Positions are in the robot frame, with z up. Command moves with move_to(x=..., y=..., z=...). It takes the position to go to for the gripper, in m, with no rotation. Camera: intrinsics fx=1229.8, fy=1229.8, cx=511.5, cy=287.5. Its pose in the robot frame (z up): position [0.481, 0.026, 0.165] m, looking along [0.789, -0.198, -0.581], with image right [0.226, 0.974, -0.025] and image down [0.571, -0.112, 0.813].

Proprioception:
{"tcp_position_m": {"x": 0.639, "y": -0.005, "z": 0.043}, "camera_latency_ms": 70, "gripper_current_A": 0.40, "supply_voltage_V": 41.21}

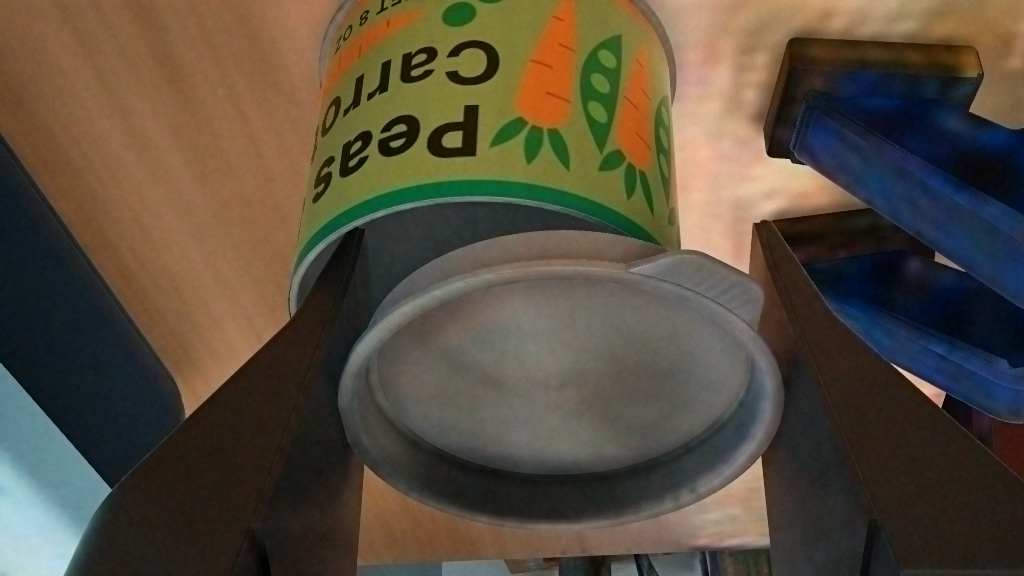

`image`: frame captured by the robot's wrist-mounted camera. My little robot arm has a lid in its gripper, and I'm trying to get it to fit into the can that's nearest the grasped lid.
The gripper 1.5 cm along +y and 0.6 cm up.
move_to(x=0.639, y=0.010, z=0.049)
